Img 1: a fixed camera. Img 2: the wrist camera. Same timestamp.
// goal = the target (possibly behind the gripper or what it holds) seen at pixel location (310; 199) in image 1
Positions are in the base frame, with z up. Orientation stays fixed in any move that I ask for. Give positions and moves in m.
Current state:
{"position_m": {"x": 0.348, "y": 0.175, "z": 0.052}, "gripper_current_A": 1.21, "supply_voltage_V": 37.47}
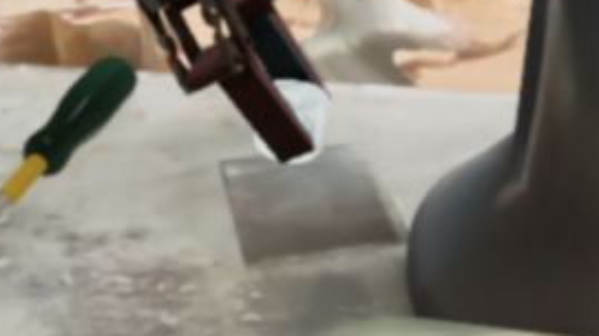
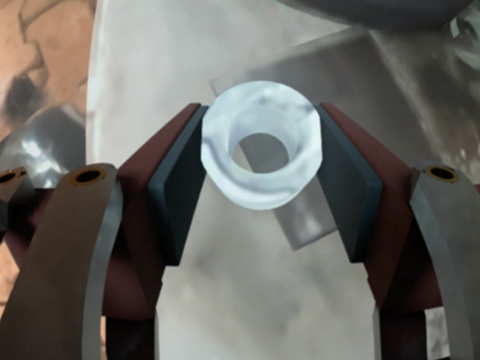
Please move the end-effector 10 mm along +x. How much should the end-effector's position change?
{"x": 0.010, "y": 0.000, "z": 0.000}
